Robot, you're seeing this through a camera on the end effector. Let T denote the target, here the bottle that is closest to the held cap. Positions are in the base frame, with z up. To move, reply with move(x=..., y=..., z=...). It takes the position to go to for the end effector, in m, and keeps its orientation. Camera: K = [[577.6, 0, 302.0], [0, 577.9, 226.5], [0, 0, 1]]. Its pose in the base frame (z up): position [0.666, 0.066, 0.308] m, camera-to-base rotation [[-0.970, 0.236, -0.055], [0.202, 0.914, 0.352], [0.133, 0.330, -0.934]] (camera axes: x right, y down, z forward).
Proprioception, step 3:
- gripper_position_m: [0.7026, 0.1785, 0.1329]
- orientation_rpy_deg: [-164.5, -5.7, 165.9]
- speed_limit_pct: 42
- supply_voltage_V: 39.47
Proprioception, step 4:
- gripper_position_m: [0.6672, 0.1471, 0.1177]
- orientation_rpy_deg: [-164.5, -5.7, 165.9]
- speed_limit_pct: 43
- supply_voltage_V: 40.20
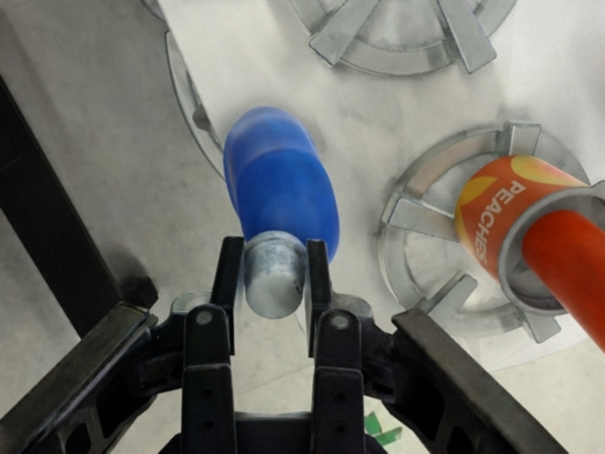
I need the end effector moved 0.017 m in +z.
move(x=0.6672, y=0.1471, z=0.1347)
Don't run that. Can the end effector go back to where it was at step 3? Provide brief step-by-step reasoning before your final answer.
Now at [0.6672, 0.1471, 0.1177]
Move by [0.0354, 0.0314, 0.0152]
x: 0.6672 + 0.0354 = 0.7026
y: 0.1471 + 0.0314 = 0.1785
z: 0.1177 + 0.0152 = 0.1329
So: move(x=0.7026, y=0.1785, z=0.1329)
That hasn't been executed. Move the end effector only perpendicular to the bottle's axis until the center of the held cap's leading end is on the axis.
move(x=0.6574, y=0.1443, z=0.1177)
